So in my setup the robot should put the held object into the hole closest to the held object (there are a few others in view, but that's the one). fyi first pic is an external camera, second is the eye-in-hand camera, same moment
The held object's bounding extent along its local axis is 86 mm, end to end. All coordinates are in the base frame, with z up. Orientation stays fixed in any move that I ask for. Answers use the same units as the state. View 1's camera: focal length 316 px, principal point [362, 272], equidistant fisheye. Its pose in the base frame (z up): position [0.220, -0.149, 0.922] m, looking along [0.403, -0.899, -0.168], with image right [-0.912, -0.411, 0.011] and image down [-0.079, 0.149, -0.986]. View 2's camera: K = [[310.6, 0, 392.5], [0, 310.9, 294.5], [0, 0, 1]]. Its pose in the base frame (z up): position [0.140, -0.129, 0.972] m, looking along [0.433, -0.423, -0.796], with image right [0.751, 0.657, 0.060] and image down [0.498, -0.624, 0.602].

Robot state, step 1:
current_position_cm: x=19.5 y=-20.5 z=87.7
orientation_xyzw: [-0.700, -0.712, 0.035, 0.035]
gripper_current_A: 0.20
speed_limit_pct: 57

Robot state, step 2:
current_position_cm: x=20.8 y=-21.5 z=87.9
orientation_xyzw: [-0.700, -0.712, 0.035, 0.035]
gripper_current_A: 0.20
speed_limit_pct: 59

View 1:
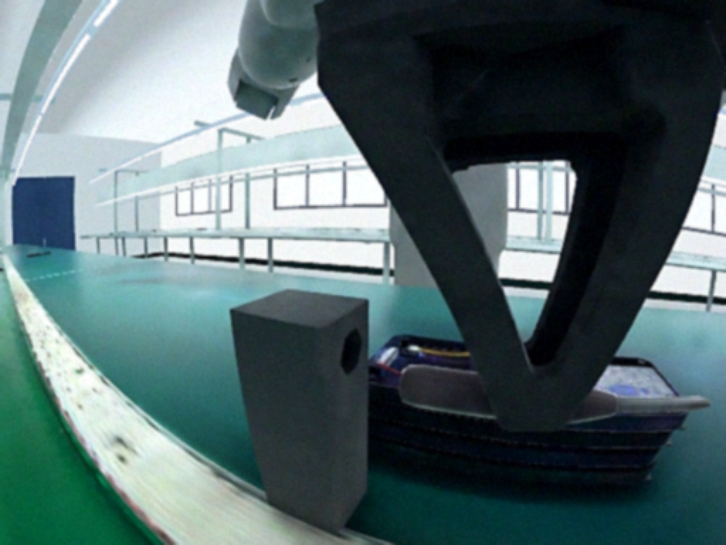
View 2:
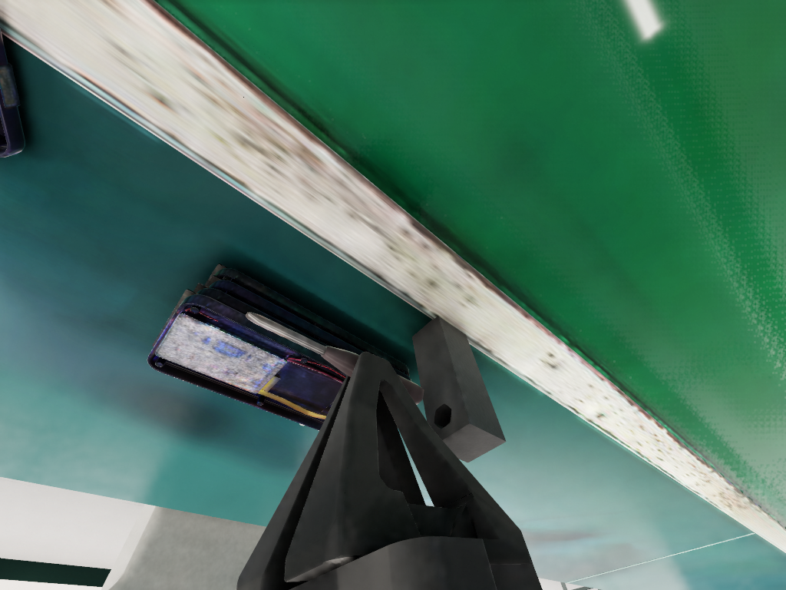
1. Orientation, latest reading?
[-0.700, -0.712, 0.035, 0.035]
